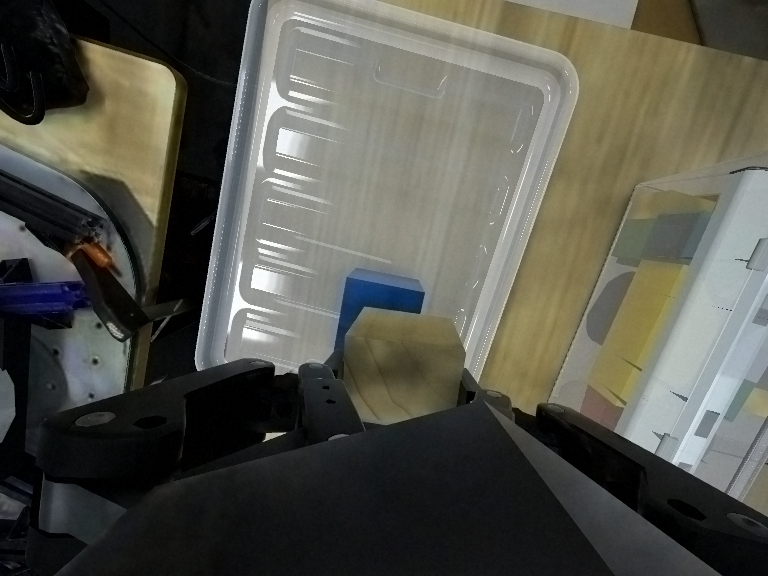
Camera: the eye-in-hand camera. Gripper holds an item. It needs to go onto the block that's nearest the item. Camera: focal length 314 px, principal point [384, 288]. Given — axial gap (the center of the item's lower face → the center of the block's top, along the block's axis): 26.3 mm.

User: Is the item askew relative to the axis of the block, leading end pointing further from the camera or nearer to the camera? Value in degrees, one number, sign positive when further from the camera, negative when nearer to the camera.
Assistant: 0

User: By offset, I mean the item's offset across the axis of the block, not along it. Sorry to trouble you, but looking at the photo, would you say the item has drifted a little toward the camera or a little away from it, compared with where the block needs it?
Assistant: away

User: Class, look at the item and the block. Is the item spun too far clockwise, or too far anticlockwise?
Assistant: anticlockwise

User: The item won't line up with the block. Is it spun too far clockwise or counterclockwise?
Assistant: It's spun 4° too far counterclockwise.

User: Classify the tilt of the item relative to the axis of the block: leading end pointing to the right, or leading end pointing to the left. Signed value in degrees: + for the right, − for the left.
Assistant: 4

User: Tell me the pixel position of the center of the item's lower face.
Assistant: [402, 354]

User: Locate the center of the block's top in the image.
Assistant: [378, 322]

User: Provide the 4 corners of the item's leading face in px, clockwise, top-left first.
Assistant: [364, 306], [452, 318], [438, 402], [355, 388]

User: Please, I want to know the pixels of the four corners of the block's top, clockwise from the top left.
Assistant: [346, 276], [425, 292], [409, 366], [333, 351]

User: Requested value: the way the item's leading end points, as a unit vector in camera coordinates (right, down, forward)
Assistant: [0.10, -0.18, 0.98]

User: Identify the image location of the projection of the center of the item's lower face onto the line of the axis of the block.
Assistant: [376, 336]

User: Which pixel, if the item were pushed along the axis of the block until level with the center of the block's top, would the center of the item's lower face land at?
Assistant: [401, 339]

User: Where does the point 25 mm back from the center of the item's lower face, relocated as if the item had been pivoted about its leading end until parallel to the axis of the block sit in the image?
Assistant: [403, 374]
